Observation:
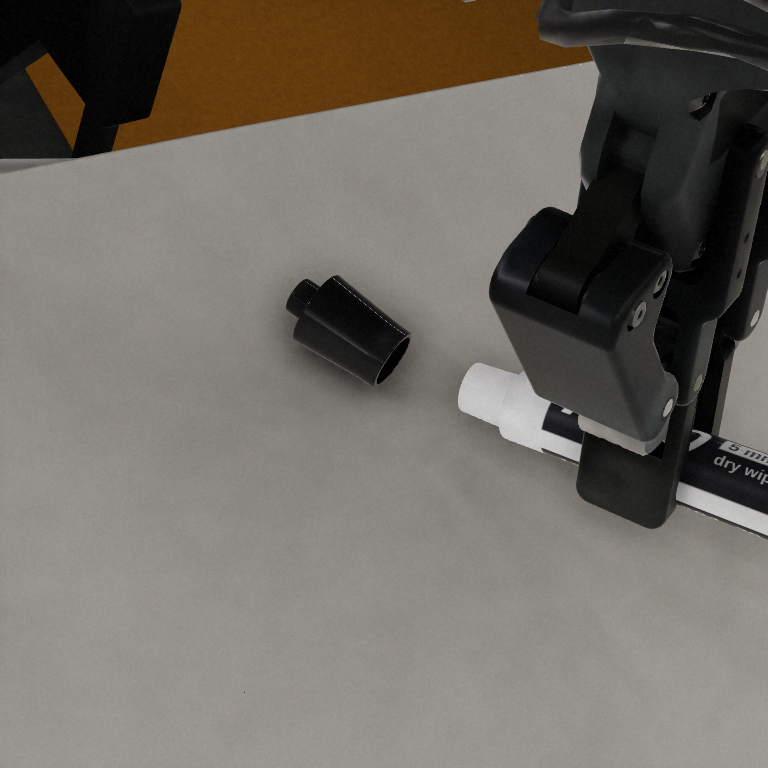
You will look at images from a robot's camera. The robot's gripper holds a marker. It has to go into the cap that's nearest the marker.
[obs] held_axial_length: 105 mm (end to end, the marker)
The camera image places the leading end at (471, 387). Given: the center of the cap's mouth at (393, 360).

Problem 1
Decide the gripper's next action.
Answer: Swing the marker's back end 13° toward the bottom of the picture and 15° further from the camera, pivoting on its leading end. Shift the marker 5.3 mm toward the bottom of the picture and 0.6 mm nearer to the camera. Then guide it straight in.
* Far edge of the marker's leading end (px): (480, 391)
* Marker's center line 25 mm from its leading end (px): (565, 421)
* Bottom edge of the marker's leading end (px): (461, 410)
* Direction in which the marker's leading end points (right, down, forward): [-0.85, -0.32, 0.42]
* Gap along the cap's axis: 18.7 mm
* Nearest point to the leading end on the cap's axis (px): (458, 405)
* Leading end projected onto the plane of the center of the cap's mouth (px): (406, 342)
